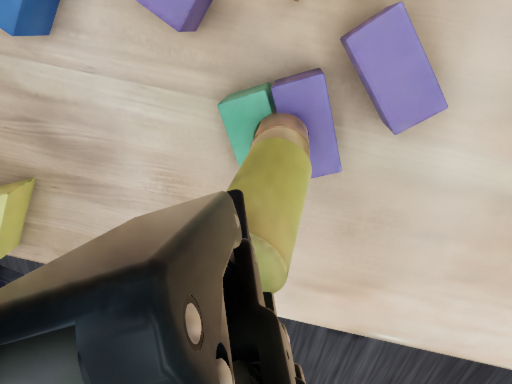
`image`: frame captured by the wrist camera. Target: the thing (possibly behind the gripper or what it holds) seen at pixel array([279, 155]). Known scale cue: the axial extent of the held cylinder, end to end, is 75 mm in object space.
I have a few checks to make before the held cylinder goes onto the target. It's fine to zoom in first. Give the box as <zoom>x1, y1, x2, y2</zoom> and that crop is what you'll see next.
<zoom>180, 50, 400, 270</zoom>
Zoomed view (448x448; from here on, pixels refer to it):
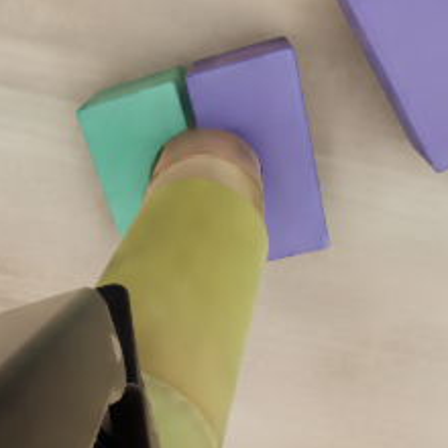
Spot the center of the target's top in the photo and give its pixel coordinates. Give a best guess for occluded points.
(201, 214)
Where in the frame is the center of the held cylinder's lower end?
(200, 238)
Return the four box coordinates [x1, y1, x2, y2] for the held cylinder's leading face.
[136, 177, 268, 293]
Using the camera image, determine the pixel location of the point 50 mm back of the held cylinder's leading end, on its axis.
(153, 355)
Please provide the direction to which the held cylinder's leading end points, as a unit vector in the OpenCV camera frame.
[0.27, -0.58, 0.77]
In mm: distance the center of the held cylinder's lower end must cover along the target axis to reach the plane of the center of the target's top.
25 mm
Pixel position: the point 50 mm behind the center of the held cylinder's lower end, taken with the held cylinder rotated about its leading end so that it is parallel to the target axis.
(187, 327)
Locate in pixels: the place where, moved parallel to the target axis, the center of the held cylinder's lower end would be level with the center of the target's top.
(205, 209)
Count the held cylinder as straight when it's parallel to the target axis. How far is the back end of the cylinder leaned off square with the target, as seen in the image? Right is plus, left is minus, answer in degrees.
-8°
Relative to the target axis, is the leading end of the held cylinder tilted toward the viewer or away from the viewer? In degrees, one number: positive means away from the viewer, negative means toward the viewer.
-11
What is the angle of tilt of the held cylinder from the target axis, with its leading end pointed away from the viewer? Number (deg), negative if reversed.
-11
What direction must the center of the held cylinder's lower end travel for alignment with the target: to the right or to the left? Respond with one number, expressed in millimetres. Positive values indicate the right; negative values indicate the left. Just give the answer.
-1
